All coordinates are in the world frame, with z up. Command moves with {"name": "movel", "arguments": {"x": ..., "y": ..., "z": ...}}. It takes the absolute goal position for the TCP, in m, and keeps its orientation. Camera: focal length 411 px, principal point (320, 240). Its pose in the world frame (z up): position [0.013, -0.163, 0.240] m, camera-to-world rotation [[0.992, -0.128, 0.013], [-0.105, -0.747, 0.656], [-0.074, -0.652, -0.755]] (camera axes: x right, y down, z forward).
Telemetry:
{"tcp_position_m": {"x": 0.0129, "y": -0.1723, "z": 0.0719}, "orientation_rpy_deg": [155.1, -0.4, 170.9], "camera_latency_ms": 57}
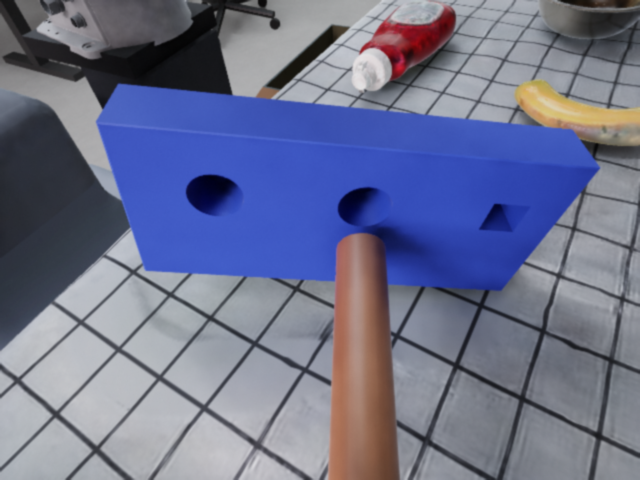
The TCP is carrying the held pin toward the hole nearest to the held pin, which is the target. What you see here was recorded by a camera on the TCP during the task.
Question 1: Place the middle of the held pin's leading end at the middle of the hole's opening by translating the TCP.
{"name": "movel", "arguments": {"x": 0.0171, "y": -0.1608, "z": 0.0897}}
